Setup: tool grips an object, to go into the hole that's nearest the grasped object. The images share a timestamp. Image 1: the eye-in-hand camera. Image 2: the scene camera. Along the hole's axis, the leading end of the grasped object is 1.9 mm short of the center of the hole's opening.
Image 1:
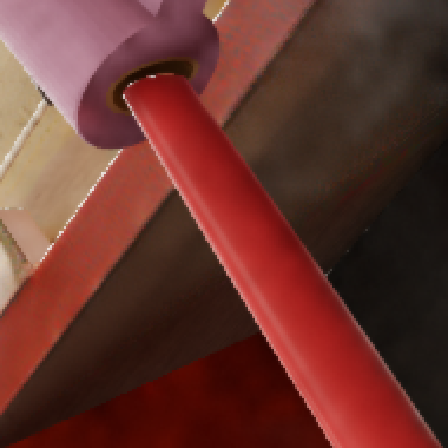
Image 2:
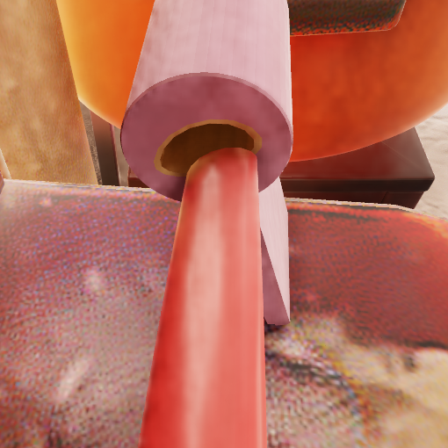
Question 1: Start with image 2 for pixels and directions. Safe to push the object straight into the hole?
Not yet. Swing the object's tail end 9.0° away from the viewer, pivoting on its leading end. Move the object 3.5 mm to the left. Then guide it straight in.
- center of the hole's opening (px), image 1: (153, 85)
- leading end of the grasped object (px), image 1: (151, 84)
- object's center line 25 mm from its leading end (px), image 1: (222, 190)
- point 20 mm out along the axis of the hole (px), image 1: (217, 153)
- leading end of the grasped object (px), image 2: (220, 162)
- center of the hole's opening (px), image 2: (203, 149)
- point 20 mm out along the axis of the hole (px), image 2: (194, 228)
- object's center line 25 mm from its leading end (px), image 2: (212, 251)
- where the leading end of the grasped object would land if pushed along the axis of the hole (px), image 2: (220, 155)
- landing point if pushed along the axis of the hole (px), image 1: (145, 78)
